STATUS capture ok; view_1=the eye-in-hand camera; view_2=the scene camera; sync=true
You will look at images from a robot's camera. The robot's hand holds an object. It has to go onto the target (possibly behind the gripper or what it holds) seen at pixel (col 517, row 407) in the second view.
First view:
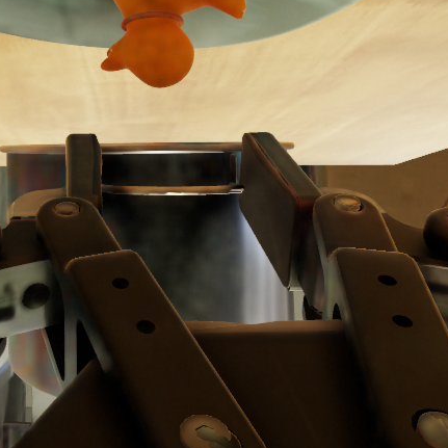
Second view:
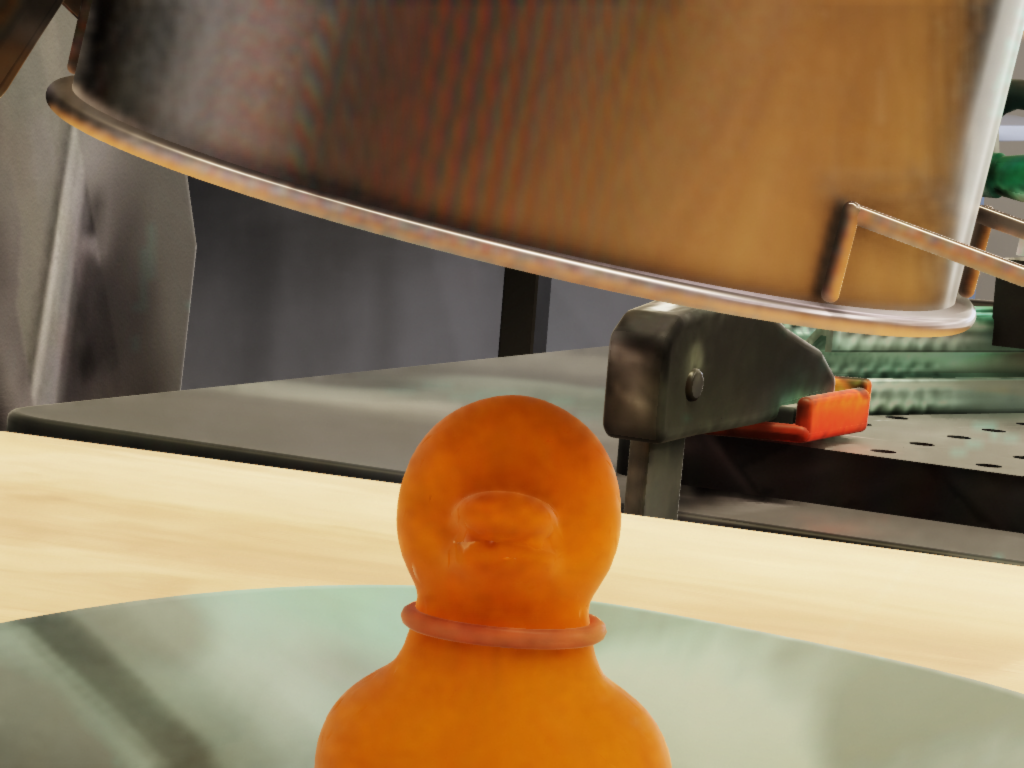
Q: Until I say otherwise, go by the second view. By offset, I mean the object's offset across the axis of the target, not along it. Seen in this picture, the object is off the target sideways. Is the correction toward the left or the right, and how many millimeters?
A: Toward the right, 2.3 mm

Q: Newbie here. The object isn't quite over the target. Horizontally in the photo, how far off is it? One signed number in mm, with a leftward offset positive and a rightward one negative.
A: +2.3 mm

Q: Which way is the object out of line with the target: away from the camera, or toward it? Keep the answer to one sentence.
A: It is out of line toward the camera.

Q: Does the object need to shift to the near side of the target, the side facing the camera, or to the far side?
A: far

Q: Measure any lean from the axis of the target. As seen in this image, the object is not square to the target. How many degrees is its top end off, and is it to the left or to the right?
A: 9.0 degrees, to the right

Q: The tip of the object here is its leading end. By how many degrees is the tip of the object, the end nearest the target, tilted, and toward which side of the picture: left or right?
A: 9.0° to the left

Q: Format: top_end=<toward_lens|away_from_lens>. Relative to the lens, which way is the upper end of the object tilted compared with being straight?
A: top_end=toward_lens
